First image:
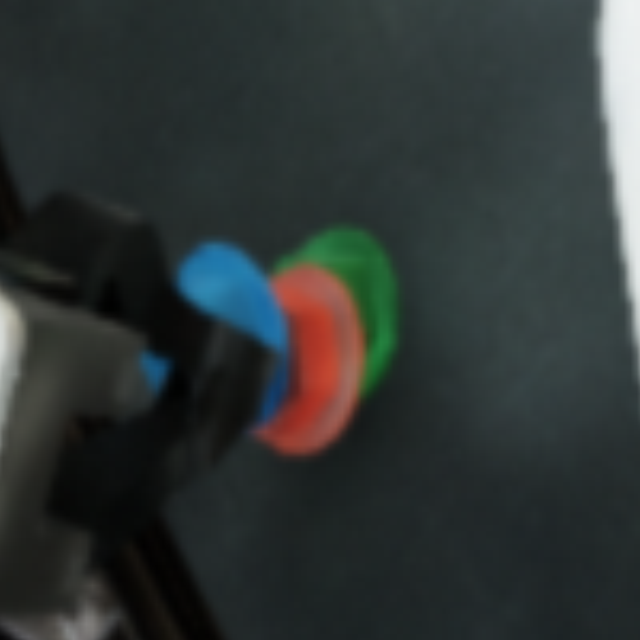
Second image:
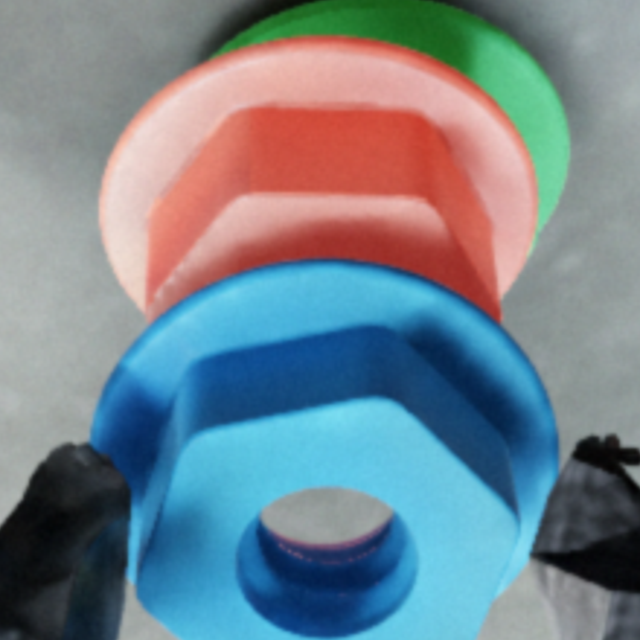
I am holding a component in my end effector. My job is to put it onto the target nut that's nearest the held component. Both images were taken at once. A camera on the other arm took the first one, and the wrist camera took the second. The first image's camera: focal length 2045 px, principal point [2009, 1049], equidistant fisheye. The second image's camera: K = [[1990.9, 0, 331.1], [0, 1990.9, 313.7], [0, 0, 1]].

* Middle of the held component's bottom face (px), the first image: [232, 337]
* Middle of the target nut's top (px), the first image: [257, 365]
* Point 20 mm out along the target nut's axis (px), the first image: [181, 374]
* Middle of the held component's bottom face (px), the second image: [323, 463]
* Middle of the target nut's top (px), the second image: [324, 322]
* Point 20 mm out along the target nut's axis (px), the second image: [335, 531]
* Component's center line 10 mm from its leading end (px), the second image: [326, 540]
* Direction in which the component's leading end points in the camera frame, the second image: [-0.02, -0.47, 0.88]
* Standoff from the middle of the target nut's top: 9 mm
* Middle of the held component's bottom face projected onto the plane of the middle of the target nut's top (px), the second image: [319, 377]
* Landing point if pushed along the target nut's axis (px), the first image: [265, 333]
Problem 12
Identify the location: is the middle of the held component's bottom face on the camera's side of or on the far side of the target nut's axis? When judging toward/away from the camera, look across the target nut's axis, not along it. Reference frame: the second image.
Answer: Far side
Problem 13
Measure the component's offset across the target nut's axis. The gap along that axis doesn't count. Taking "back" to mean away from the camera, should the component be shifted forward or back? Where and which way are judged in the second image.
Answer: forward
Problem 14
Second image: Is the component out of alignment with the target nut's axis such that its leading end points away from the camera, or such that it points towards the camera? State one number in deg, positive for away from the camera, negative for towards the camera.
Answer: 17
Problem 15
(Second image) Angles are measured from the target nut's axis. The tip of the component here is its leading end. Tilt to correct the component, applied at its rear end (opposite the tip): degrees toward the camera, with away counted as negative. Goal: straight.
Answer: -17°
